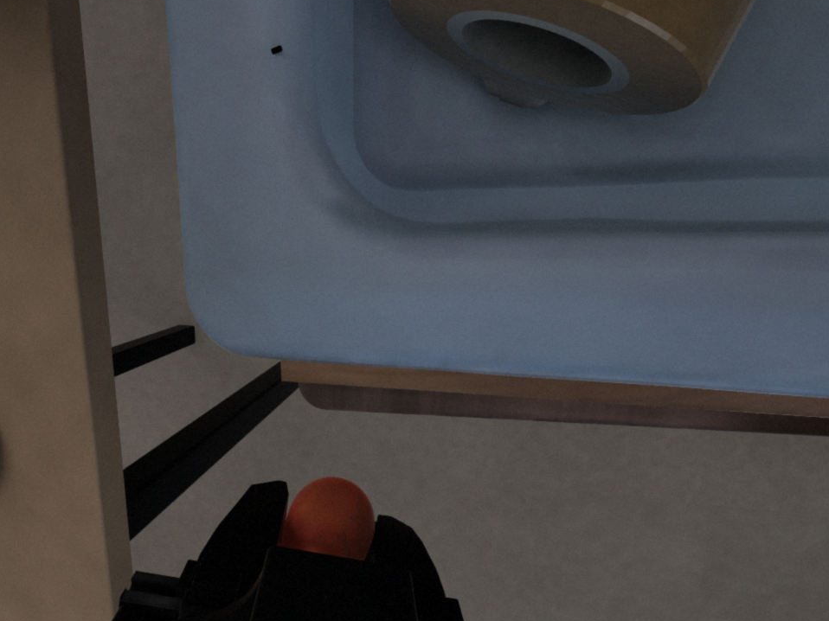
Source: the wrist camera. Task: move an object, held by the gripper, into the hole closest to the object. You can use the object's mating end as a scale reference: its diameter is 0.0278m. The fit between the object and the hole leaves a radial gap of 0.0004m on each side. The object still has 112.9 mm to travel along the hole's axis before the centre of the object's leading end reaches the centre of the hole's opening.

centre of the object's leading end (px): [337, 500]
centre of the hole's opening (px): [534, 56]
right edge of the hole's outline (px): [609, 81]
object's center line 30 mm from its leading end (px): [323, 546]
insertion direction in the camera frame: [0.33, -0.88, -0.33]
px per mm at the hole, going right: 5.4
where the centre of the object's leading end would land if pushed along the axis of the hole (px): [519, 71]
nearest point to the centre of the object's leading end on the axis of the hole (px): [331, 527]
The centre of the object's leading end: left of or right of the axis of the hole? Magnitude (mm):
left, 1.4 mm
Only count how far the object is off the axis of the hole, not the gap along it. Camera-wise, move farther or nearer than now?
Nearer
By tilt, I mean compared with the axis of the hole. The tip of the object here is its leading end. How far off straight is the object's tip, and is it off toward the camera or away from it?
26.8°, toward the camera
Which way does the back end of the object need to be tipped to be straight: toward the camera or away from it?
The back end needs to be tipped toward the camera.
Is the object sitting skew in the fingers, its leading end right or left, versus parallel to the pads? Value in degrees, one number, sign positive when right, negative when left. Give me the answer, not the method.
0.7
